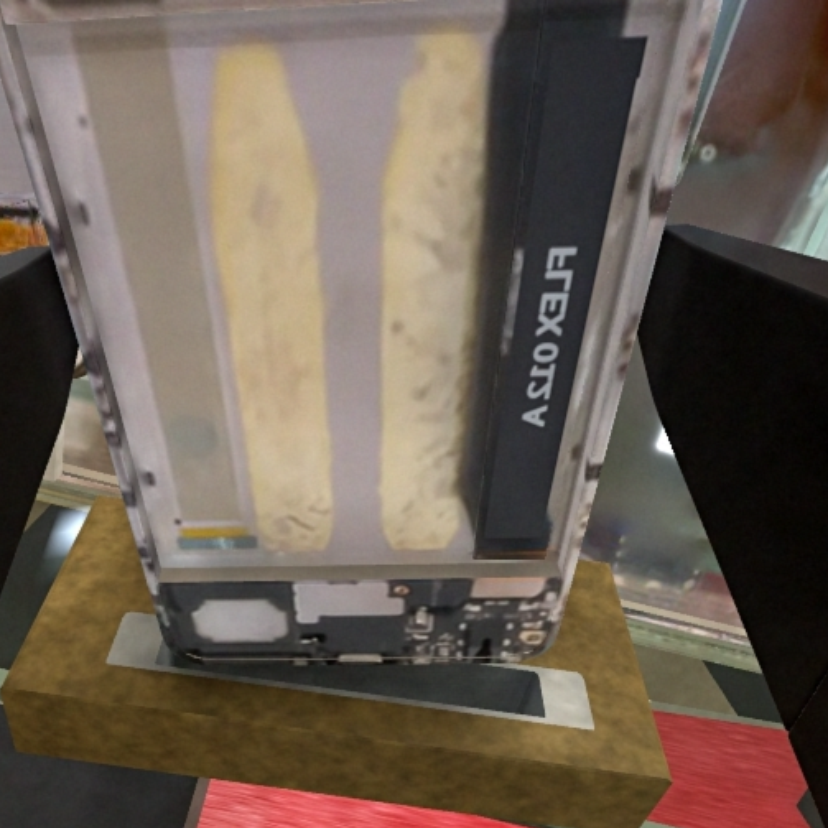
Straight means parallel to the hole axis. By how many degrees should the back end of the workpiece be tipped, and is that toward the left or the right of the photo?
8°, toward the right.
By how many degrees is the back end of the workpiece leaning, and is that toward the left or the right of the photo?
8°, toward the left.
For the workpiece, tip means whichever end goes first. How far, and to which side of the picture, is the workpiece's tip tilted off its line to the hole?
8° to the right
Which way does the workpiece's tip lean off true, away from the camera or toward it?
Away
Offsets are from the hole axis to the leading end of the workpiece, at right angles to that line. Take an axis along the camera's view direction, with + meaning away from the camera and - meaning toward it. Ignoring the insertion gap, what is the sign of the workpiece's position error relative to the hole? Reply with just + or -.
-
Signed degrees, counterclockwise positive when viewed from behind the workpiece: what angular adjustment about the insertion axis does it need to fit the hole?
-4
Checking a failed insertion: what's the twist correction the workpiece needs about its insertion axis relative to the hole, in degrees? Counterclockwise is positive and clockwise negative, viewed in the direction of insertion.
-4°
